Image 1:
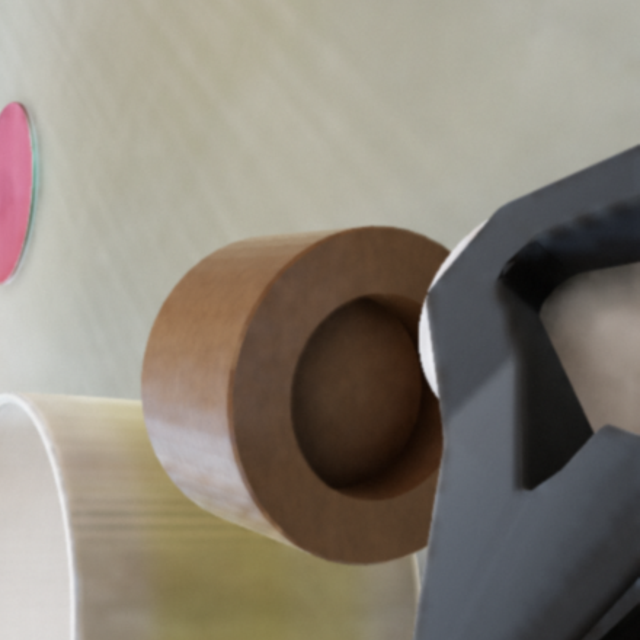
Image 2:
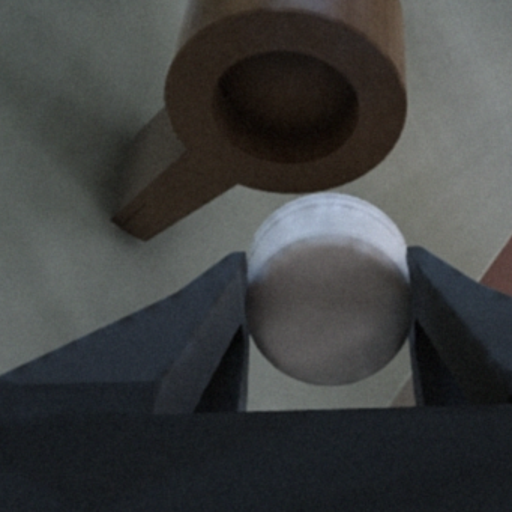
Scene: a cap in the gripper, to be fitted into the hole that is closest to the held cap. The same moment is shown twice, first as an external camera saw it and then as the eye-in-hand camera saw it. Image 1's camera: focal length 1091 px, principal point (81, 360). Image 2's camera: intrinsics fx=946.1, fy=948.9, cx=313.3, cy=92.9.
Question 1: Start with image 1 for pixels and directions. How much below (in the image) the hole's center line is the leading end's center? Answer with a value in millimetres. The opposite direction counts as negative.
-12.4
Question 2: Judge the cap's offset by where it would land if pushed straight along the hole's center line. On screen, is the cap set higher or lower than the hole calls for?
higher
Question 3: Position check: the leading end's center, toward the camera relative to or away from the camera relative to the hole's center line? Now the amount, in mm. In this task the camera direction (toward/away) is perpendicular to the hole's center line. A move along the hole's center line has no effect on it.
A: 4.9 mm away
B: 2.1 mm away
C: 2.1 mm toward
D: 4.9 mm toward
D
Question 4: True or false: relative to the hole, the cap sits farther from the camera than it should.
False
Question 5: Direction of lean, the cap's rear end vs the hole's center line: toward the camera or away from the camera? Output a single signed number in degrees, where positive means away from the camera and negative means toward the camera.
-17
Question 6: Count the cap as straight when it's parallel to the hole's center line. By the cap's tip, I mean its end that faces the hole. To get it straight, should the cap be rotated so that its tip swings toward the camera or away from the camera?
Toward the camera
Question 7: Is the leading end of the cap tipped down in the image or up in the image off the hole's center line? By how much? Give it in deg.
Up, 20 degrees
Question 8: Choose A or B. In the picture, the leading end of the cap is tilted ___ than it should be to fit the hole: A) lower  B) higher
B
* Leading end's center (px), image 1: (546, 320)
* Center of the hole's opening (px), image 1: (380, 397)
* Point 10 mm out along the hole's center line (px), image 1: (422, 403)
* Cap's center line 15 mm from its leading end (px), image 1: (608, 367)
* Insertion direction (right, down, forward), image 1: [-0.36, -0.06, 0.93]
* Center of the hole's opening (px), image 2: (284, 109)
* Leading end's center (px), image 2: (328, 270)
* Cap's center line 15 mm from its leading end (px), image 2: (329, 306)
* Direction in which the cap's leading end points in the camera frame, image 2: [0.00, -0.24, 0.97]
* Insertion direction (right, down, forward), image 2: [0.05, -0.64, 0.77]
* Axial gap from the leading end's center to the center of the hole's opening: 37.2 mm
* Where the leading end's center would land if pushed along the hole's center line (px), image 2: (334, 138)
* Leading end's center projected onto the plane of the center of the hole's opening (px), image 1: (361, 314)
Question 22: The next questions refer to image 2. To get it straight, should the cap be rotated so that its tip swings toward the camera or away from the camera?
Toward the camera
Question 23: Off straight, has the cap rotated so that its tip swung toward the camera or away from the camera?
Away from the camera
